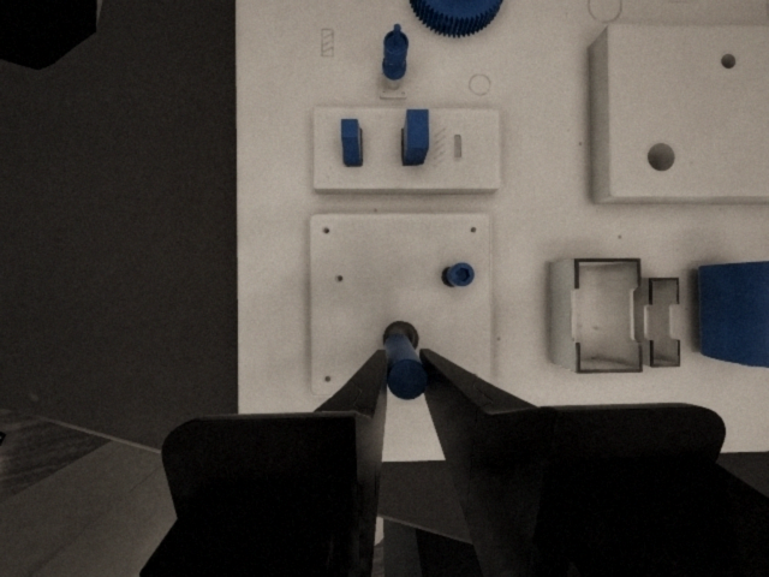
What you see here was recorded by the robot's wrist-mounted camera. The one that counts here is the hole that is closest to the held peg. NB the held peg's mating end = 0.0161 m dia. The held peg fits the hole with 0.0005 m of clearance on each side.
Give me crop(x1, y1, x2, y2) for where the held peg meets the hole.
crop(330, 270, 460, 400)
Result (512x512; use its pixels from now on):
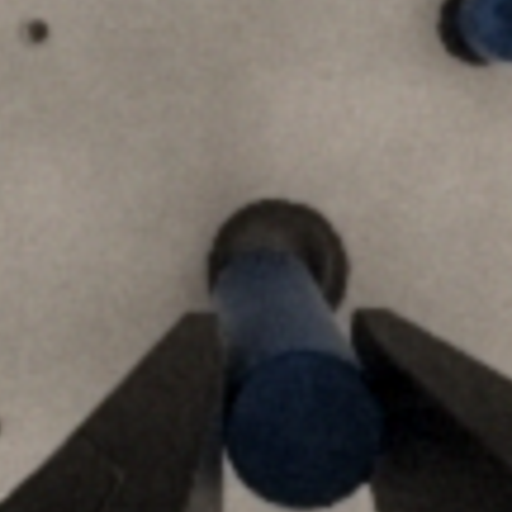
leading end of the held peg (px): [265, 299]
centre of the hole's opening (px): [278, 271]
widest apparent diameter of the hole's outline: 111 px
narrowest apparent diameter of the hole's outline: 109 px
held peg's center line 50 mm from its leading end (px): [305, 429]
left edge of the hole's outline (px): [222, 271]
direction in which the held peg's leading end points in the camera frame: [-0.02, 0.00, 1.00]
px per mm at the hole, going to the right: 6.4
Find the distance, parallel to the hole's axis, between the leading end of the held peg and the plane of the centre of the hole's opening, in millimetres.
Can't tell exactly from nearly end-on: about 0 to 5 mm. A side view would help.
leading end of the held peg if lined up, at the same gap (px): [279, 272]
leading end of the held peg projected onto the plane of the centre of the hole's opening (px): [264, 297]
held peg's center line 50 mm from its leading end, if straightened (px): [305, 425]
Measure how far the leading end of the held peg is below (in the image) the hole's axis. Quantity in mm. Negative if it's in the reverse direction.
4.1
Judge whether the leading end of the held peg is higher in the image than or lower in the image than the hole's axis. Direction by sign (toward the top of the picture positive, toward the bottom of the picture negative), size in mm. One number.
-4.1
